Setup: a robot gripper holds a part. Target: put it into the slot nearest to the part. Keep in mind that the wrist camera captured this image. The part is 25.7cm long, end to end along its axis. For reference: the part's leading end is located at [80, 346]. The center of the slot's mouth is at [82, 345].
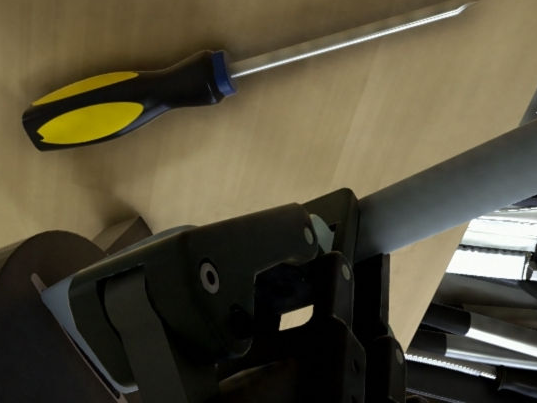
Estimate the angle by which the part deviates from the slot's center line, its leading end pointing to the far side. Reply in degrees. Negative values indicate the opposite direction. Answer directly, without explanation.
1.4
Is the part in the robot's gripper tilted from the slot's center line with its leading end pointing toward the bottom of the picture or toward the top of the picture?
Down
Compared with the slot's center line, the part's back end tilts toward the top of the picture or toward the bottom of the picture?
Up
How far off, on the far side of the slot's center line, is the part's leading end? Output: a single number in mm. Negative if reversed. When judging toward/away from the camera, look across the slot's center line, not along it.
-5.3
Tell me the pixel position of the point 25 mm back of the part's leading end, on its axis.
[131, 325]
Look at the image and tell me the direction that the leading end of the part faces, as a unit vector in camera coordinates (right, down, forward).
[-0.85, 0.41, 0.33]
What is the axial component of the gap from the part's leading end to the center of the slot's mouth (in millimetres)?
3.1
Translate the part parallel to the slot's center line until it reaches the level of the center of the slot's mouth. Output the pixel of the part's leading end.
[73, 348]
